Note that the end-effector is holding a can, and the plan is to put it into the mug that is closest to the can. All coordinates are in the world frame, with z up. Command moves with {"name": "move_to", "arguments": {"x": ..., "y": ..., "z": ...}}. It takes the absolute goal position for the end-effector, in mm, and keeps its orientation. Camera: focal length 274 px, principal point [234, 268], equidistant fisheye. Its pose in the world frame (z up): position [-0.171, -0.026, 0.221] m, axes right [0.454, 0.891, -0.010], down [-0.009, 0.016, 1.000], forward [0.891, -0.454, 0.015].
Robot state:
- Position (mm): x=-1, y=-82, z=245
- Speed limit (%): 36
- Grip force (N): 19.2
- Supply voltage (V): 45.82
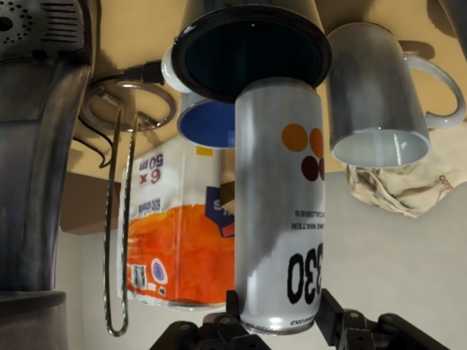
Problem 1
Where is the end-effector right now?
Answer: x=-1, y=-82, z=245
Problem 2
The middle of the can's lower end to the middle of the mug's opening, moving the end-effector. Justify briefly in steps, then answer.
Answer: Now at x=-1, y=-82, z=245
Move by x=-13, y=-13, z=-18
x: -1 - 13 = -14
y: -82 - 13 = -95
z: 245 - 18 = 227
=> {"name": "move_to", "arguments": {"x": -14, "y": -95, "z": 227}}
